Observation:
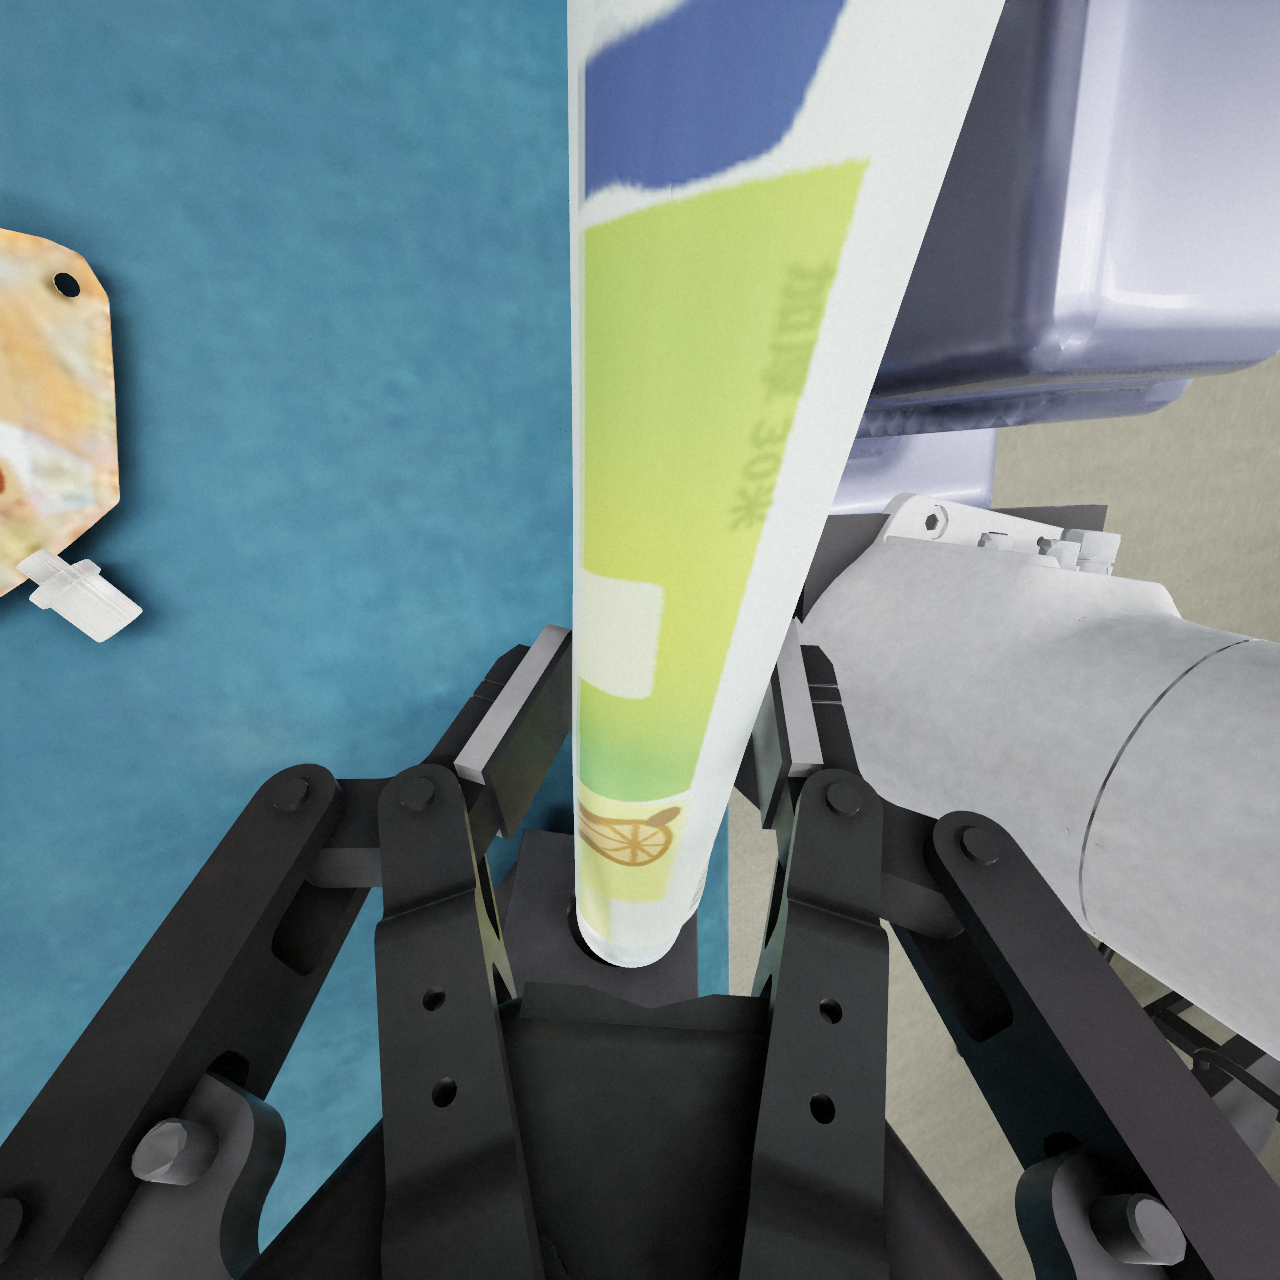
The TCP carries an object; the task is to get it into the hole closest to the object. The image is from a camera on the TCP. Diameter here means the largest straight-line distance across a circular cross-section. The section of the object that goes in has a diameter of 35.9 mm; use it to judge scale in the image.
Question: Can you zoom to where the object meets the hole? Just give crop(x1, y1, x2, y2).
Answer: crop(420, 680, 880, 1140)
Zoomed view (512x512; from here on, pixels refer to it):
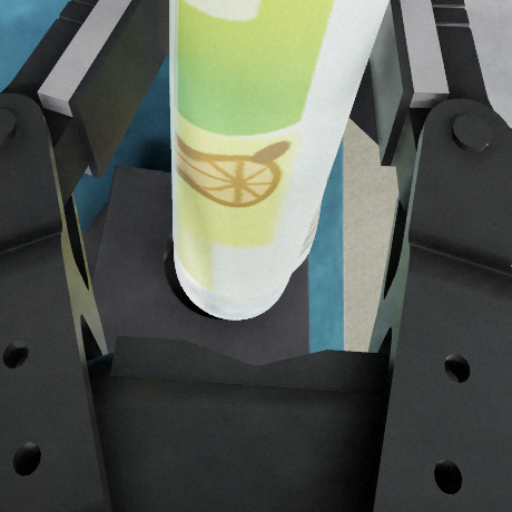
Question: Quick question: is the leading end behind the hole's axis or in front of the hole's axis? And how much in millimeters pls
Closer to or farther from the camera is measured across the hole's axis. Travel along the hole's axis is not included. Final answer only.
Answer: 6.5 mm in front
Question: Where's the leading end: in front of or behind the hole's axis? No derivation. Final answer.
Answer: in front
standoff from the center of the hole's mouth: 19.5 mm
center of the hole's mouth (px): [219, 259]
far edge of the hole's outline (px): [236, 210]
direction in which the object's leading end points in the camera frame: [-0.07, 0.70, 0.71]
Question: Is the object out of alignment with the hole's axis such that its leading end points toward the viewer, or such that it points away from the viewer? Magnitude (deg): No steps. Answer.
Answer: 3.5° away
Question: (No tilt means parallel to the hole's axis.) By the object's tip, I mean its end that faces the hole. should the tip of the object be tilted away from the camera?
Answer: no
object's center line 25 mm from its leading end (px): [238, 223]
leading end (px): [233, 258]
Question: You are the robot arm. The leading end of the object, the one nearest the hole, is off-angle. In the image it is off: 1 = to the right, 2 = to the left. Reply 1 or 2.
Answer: 1
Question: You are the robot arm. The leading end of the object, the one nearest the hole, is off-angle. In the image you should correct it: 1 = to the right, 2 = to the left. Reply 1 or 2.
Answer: 2
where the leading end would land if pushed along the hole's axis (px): [224, 283]
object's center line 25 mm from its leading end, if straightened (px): [246, 220]
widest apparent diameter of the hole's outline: 114 px
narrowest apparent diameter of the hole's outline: 108 px
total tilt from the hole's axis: 5.3°
